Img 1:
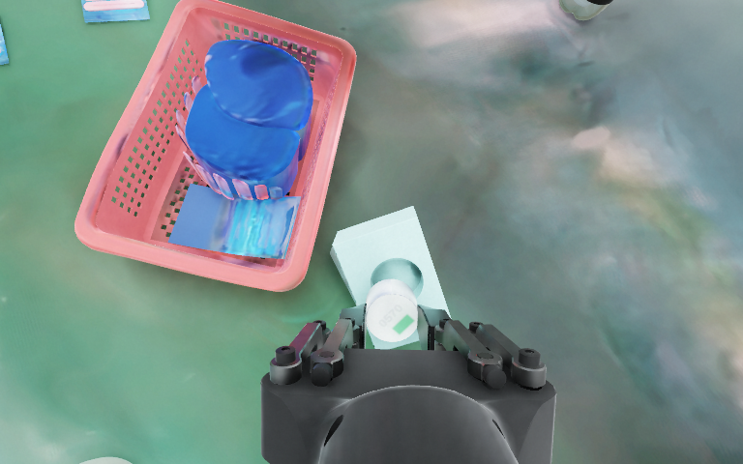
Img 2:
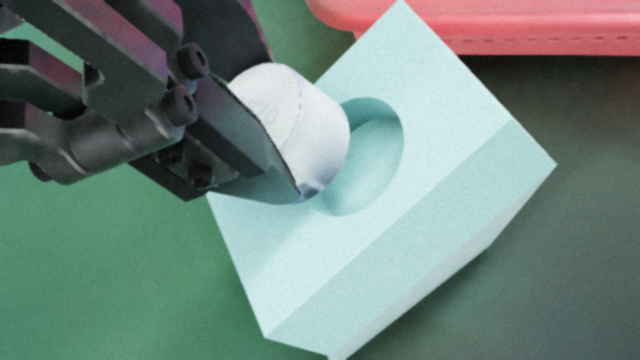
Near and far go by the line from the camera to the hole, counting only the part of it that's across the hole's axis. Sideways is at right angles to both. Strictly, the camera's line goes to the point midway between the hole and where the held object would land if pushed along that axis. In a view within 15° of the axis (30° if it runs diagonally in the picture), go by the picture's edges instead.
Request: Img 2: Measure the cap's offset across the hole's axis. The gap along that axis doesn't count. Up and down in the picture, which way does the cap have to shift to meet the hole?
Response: Up
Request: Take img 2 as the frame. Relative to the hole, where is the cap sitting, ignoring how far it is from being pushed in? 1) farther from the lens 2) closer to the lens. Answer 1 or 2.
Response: 1
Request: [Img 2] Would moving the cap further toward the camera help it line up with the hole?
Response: Yes
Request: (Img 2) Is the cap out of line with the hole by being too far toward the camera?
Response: No
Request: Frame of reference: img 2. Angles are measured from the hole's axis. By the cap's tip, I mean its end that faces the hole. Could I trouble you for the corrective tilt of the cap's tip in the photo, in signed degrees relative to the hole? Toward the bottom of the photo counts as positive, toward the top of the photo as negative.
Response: -2°
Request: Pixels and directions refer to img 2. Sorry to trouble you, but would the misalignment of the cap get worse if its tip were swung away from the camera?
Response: Yes
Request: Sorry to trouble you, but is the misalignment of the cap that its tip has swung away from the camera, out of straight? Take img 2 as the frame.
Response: Yes
